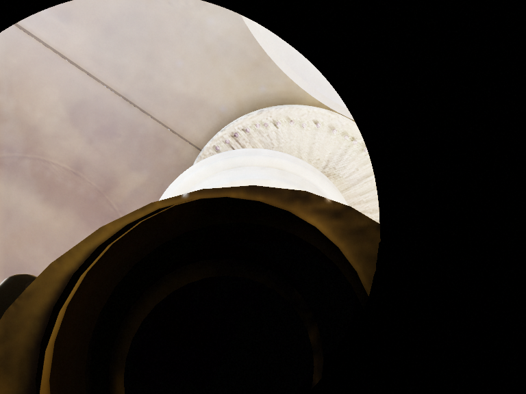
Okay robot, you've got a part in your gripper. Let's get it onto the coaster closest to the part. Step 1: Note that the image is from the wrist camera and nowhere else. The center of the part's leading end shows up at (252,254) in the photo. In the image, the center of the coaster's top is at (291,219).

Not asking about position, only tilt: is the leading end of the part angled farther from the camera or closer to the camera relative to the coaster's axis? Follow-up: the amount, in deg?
farther, 8°

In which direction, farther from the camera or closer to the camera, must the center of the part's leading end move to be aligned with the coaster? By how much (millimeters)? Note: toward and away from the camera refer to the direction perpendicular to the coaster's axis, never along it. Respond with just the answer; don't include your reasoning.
closer, 9 mm

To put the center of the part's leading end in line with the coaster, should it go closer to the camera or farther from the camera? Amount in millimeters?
closer, 9 mm

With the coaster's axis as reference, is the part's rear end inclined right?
yes

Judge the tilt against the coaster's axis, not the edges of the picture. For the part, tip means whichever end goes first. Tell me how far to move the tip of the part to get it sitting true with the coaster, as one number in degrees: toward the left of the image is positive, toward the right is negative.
-9°

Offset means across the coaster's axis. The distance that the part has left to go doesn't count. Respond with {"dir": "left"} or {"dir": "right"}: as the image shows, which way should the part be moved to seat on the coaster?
{"dir": "right"}

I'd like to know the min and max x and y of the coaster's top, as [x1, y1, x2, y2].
[182, 107, 406, 311]

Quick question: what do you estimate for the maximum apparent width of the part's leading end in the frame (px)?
212 px

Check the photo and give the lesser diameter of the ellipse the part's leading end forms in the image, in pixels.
197 px

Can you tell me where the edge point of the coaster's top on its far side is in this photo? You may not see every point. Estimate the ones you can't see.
(267,308)

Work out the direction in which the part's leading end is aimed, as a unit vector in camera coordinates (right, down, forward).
[-0.05, -0.27, 0.96]

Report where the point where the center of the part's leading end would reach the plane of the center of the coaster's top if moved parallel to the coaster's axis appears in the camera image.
(260,230)
